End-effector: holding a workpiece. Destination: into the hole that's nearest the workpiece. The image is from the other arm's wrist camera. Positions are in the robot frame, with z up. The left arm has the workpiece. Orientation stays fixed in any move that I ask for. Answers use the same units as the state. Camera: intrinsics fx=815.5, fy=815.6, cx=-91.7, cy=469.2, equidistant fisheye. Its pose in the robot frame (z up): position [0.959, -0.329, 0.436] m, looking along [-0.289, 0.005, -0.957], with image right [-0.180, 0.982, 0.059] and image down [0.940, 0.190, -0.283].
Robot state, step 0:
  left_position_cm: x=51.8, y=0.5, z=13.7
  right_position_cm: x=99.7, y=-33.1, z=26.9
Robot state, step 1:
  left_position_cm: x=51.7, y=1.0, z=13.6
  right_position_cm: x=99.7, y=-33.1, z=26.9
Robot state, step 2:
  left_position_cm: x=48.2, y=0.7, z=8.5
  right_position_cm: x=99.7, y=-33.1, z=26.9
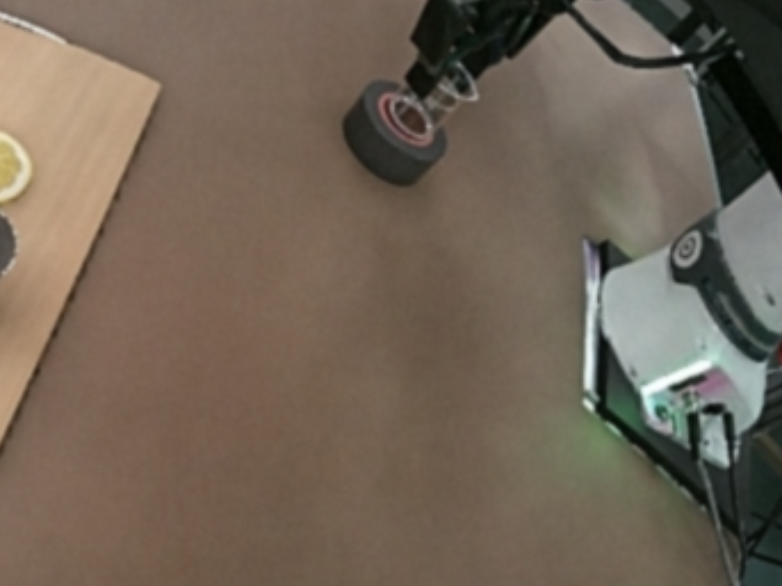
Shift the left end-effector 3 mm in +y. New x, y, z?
x=48.2, y=1.0, z=8.5
